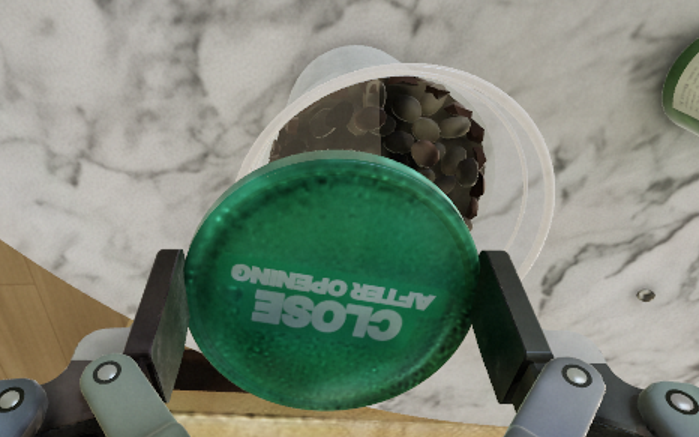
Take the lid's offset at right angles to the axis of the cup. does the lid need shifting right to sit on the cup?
yes
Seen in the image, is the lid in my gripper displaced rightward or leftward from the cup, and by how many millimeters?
Leftward, 20.9 mm
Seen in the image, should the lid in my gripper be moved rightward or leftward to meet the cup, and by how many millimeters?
Rightward, 20.9 mm
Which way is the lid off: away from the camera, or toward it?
away
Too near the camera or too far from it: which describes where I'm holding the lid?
Too far from it.
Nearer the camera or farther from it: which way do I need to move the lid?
Nearer the camera.
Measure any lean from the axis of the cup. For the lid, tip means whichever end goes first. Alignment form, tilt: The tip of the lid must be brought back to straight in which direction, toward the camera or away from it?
The tip must be brought back 4° toward the camera.
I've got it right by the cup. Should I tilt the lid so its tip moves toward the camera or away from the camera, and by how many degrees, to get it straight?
Tip toward the camera, 4°
